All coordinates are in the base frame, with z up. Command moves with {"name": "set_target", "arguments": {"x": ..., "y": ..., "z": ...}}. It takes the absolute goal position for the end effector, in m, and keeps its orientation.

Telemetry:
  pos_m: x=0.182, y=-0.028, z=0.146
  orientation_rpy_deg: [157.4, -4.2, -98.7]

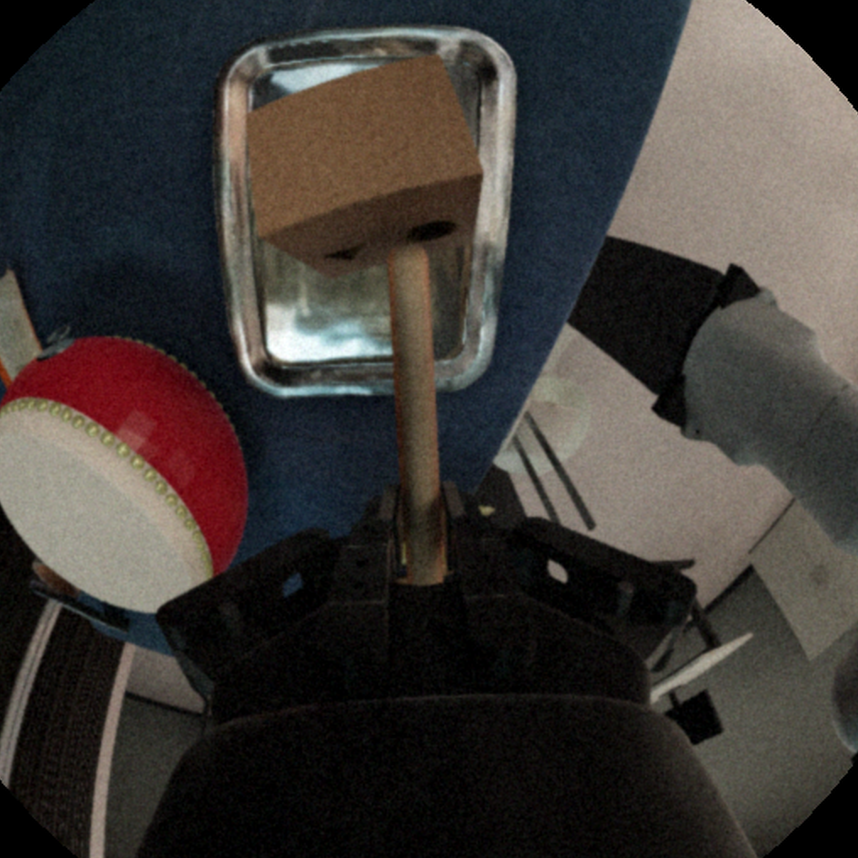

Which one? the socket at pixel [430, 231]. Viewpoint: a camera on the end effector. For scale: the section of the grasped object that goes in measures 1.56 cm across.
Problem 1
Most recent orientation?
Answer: [157.4, -4.2, -98.7]
